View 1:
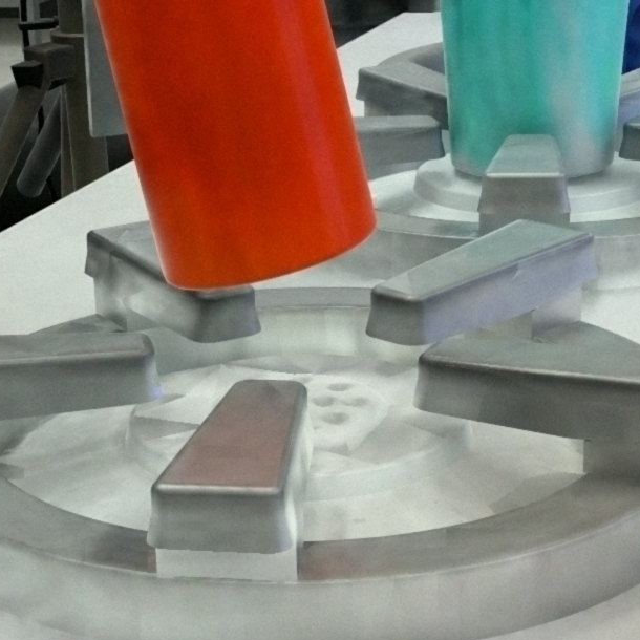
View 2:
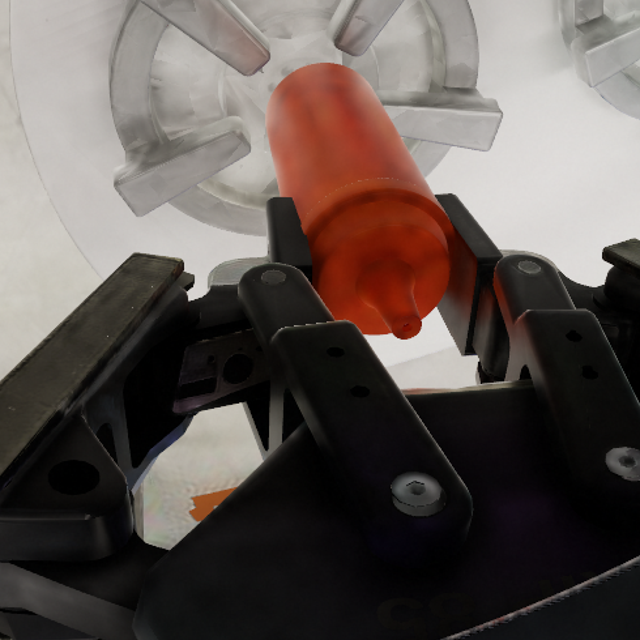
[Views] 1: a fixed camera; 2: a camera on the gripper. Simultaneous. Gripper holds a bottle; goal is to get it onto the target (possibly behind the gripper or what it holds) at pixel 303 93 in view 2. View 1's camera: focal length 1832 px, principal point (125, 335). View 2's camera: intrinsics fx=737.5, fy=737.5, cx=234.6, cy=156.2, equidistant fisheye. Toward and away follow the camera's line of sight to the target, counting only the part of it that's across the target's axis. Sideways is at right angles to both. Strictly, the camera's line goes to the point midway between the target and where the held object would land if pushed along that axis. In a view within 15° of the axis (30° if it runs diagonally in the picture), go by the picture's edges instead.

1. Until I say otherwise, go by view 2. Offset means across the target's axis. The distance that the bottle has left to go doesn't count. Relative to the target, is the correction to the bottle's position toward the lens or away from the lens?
Away from the lens
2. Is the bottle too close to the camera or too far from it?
Too close
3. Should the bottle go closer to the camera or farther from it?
Farther
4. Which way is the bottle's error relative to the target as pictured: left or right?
Right
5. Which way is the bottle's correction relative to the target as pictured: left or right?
Left
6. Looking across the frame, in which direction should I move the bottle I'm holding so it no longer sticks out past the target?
To the left.
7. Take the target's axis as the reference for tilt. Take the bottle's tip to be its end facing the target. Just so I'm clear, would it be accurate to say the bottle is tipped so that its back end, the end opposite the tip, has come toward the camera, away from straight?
Yes
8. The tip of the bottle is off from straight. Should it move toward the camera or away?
toward
